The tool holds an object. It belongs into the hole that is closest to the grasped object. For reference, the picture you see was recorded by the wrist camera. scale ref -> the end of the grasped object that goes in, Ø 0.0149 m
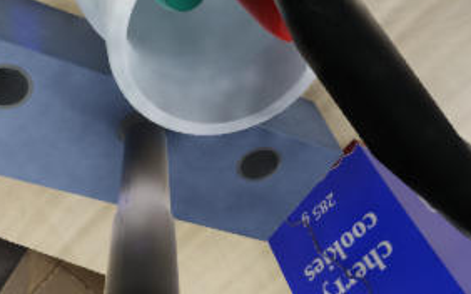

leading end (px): (145, 139)
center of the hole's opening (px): (142, 129)
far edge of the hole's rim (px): (146, 144)
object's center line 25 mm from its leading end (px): (144, 167)
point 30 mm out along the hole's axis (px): (158, 187)
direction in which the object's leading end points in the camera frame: [0.04, -0.34, 0.94]
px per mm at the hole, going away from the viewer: 2.1
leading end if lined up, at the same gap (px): (145, 139)
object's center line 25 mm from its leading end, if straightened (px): (158, 189)
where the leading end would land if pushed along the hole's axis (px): (142, 129)
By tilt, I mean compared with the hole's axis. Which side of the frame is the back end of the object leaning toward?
Left
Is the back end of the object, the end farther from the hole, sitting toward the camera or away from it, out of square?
Toward the camera
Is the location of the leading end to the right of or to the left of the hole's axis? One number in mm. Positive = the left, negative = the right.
+0.1
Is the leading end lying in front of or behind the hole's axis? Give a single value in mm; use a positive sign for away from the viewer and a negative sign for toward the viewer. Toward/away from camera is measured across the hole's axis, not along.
+0.2
